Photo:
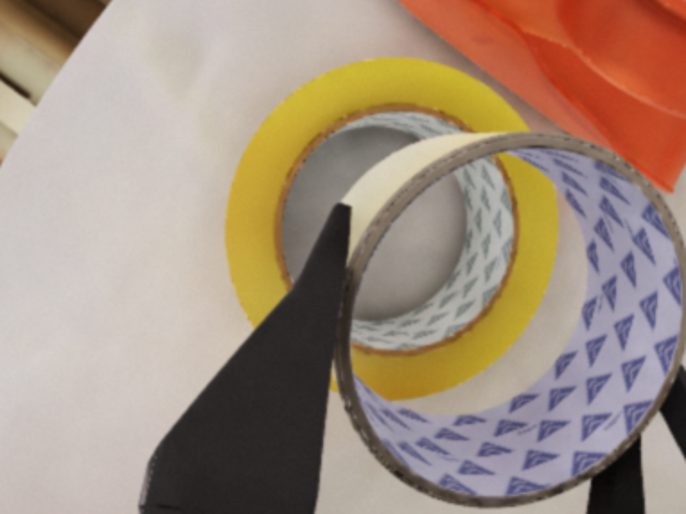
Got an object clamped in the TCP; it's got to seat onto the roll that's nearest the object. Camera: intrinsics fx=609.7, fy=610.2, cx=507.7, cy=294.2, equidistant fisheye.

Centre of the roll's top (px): (403, 232)
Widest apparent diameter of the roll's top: 346 px
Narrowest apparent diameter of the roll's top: 331 px
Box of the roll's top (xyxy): [224, 56, 557, 400]
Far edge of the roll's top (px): (548, 287)
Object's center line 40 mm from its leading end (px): (525, 328)
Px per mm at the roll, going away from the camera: 3.1
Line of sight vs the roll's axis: 15°
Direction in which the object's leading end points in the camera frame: [-0.38, -0.23, 0.89]
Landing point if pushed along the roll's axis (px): (431, 271)
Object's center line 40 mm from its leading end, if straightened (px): (529, 315)
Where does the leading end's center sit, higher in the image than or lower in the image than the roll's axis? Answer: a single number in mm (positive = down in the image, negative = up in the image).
8.7
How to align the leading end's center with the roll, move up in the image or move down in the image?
Up
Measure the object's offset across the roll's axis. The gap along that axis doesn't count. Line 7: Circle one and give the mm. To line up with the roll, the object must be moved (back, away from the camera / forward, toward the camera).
Forward, toward the camera, 13.3 mm
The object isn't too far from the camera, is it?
Yes, it is.
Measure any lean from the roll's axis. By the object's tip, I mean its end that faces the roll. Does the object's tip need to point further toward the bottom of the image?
Yes
